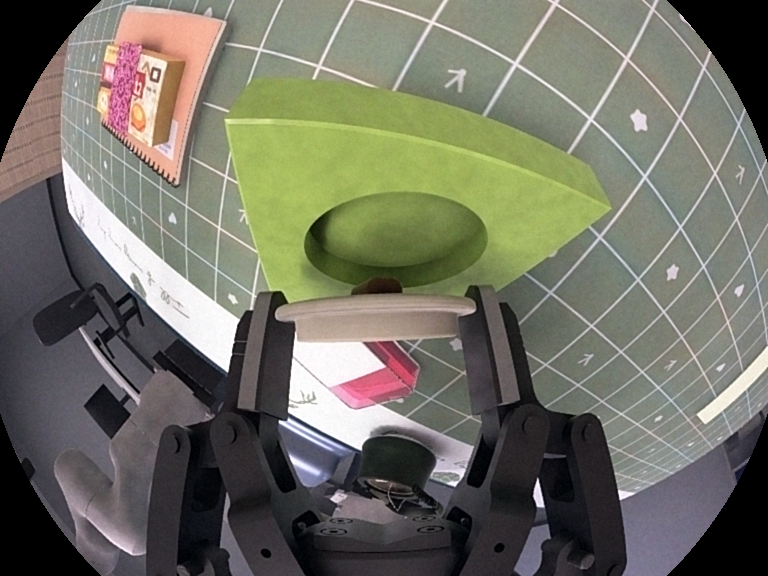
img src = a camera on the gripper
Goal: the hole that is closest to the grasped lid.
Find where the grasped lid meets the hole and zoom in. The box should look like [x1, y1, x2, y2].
[160, 80, 600, 520]
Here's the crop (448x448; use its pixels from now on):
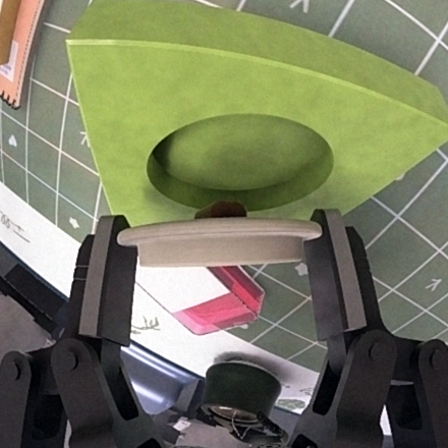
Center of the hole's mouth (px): (240, 176)
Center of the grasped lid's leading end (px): (218, 205)
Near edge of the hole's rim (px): (242, 113)
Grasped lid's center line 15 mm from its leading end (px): (220, 254)
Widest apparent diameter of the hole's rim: 187 px
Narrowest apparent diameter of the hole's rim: 98 px
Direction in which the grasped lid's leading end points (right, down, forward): [-0.04, -0.98, 0.18]
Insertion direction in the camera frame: [-0.03, -0.92, 0.38]
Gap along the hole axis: 11.9 mm
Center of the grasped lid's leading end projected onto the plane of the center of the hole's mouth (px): (218, 172)

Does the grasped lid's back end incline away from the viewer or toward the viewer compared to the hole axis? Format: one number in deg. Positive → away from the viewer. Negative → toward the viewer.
12

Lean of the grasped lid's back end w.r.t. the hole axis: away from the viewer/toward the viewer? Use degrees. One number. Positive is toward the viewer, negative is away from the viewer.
-12

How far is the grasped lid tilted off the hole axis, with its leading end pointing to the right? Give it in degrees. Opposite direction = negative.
-1

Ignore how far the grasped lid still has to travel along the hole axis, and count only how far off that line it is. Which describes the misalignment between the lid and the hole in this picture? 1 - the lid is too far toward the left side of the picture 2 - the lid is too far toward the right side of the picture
1

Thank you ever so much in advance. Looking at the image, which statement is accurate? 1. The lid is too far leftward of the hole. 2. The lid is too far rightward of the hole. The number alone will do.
1

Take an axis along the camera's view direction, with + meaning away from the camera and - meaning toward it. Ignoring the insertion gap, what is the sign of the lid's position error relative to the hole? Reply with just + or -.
-

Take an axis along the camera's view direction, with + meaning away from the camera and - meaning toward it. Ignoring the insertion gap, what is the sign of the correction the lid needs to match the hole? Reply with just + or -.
+
